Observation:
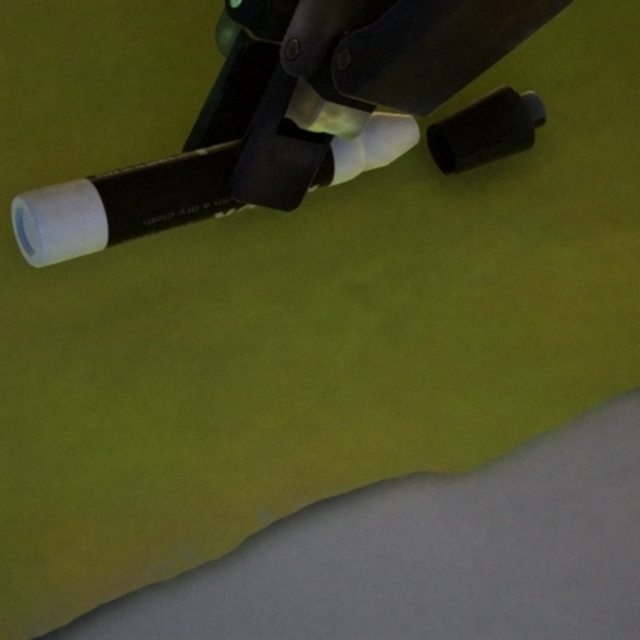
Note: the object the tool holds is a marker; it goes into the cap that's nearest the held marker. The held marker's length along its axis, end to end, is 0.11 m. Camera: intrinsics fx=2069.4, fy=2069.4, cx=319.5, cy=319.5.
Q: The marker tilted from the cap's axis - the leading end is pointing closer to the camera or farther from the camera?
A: farther
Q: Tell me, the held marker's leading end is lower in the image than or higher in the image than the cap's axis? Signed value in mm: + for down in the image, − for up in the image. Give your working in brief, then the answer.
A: Leading end at (411, 130), cap at (442, 150)
Gap along the axis ≈ 5.1 mm
Pushed straight in, it lands at (428, 122)
Its miss has a component of 31.2 px up in the image
Scale that way ≈ 3.79 px/mm
Offset = 31.2 / 3.79 = 8.2 mm
=> -8.2
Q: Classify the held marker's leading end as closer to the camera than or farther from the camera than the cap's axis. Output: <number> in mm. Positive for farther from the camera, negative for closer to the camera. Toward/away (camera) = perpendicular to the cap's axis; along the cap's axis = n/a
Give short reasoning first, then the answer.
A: Leading end at (411, 130), cap at (442, 150)
Gap along the axis ≈ 5.1 mm
Pushed straight in, it lands at (428, 122)
Its miss has a component of 1.5 px farther from the camera
Scale that way ≈ 1.44 px/mm
Offset = 1.5 / 1.44 = 1.0 mm
=> 1.0
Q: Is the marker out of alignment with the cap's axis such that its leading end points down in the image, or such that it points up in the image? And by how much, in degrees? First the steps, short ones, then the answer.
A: Leading end at (411, 130)
50 mm back along its center line: (244, 174)
If it were straight, that would be at (245, 203)
The difference has a component of 27.2 px up in the image
At about 3.93 px/mm, that's 27.2 / 3.93 = 6.9 mm
Its back end leans asin(6.9 / 50) = 8° that way, so its leading end points down in the image
=> down, 8°
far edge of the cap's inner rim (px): (432, 154)
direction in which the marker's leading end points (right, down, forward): [0.87, -0.26, 0.42]
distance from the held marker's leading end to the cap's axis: 8.3 mm
